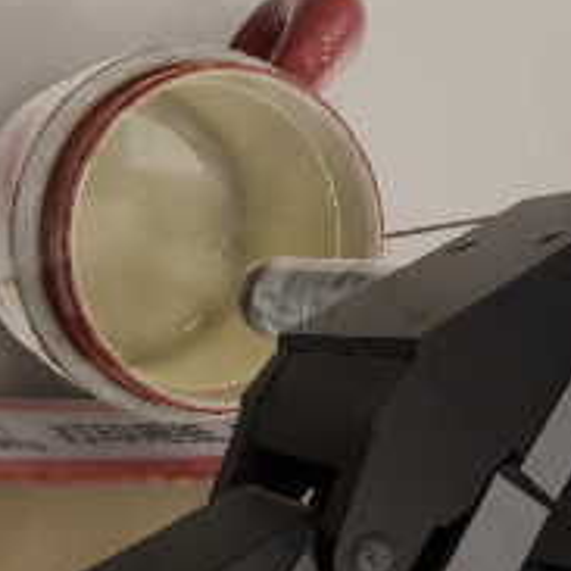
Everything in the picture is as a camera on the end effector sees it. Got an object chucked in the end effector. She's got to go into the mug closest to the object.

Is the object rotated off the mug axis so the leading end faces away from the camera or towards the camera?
away
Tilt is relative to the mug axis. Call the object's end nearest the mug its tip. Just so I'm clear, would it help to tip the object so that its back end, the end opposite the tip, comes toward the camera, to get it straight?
No
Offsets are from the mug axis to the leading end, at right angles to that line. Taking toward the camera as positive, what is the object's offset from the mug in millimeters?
-7.2 mm
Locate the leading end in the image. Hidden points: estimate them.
[262, 296]
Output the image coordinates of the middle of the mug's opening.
[236, 240]
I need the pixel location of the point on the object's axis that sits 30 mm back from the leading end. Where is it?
[322, 304]
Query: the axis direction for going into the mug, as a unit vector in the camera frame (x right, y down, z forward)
[-0.48, 0.12, 0.87]
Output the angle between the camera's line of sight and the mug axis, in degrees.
24 degrees
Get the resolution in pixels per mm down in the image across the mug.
4.5
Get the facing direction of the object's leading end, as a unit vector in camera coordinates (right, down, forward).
[-0.44, 0.17, 0.88]
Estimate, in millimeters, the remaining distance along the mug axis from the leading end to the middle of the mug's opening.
2.5 mm
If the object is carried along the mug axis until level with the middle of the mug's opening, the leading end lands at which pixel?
[257, 295]
